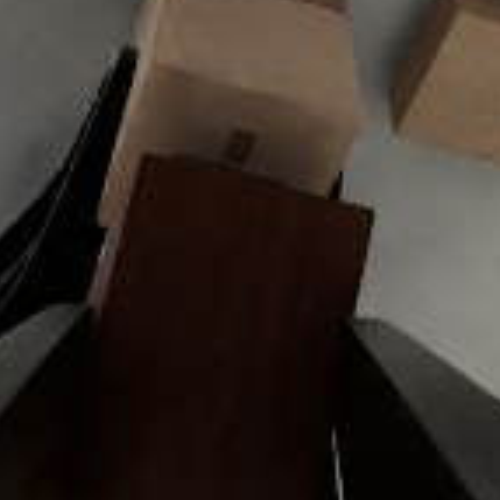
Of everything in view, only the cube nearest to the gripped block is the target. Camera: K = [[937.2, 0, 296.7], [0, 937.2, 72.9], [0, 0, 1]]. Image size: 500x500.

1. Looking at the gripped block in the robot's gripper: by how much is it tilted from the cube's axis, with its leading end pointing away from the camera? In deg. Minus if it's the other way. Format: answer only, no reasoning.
-3
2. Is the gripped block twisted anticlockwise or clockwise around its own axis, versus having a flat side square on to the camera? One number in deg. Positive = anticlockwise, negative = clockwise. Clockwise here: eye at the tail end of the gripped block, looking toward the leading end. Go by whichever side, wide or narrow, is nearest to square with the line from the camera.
-19
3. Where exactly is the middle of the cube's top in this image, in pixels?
[226, 176]
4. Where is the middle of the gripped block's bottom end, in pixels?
[225, 256]
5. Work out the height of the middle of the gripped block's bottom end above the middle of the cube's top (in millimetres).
14.8 mm
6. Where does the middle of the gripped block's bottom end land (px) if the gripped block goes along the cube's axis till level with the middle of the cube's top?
[228, 180]
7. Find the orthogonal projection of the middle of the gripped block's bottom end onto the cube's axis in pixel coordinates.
[223, 252]
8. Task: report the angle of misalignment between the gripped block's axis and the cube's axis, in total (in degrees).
3°
